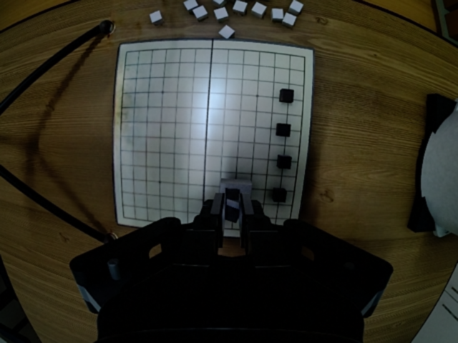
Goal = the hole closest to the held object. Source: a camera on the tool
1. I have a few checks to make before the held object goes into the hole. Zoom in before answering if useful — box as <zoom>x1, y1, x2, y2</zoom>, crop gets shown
<zoom>170, 150, 270, 250</zoom>
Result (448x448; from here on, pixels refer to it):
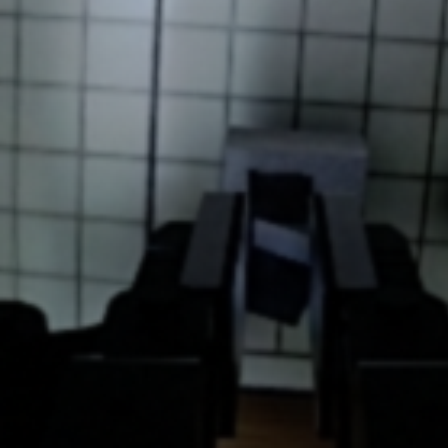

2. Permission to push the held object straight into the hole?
No. Tilt the held object's tail end 5° toward the viewer, pivoting on its leading end. Twist it 17° anticlockwise, as seen from its tail end. Then push it straight in.

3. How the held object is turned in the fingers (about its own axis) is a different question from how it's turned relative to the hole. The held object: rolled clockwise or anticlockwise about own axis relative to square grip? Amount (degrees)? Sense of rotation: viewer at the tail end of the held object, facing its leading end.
20° clockwise

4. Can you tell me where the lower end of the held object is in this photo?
(275, 258)

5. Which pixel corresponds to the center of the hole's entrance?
(279, 203)

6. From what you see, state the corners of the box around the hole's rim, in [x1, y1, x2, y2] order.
[244, 170, 314, 235]

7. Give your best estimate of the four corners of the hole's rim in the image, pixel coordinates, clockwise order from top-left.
(248, 170), (314, 175), (309, 235), (244, 231)

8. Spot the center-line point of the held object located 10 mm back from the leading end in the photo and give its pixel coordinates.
(275, 286)

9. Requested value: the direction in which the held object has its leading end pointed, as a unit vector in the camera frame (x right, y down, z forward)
[0.01, -0.28, 0.96]

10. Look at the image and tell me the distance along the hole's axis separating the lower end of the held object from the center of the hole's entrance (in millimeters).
29.1

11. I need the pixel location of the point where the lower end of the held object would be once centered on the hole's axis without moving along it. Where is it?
(276, 256)

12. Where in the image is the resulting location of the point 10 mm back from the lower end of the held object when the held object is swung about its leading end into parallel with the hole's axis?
(274, 280)

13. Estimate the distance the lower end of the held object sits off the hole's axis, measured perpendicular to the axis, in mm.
0.3
